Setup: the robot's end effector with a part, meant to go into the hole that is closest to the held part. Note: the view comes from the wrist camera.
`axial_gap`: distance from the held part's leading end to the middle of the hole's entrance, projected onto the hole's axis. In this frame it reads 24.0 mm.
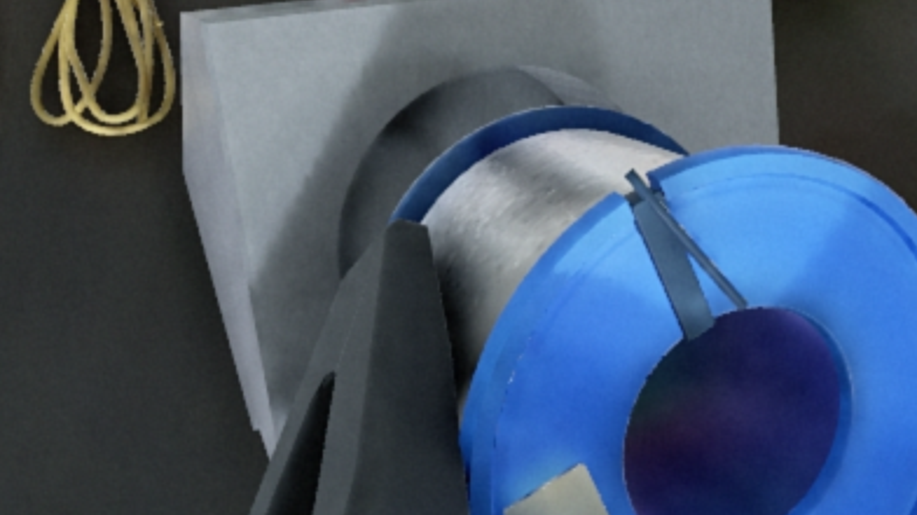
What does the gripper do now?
Shift the part 0.27 cm right and 0.20 cm toward the top of the picture. Then guide it straight in.
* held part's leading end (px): (560, 299)
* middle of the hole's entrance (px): (513, 239)
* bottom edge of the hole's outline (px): (516, 402)
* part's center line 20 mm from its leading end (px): (633, 354)
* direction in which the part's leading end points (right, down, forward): [-0.42, -0.18, 0.89]
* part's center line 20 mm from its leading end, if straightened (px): (635, 351)
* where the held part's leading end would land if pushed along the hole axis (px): (495, 254)
